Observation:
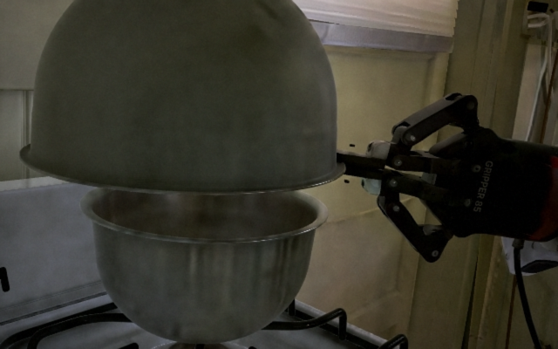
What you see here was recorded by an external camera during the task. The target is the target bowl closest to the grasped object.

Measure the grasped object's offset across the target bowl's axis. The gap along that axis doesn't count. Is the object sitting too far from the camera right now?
No

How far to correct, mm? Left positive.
-14.0 mm

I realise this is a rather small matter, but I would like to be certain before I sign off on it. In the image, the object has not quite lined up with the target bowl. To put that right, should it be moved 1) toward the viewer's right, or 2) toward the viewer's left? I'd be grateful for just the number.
1

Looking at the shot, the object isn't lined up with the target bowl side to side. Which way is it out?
Left
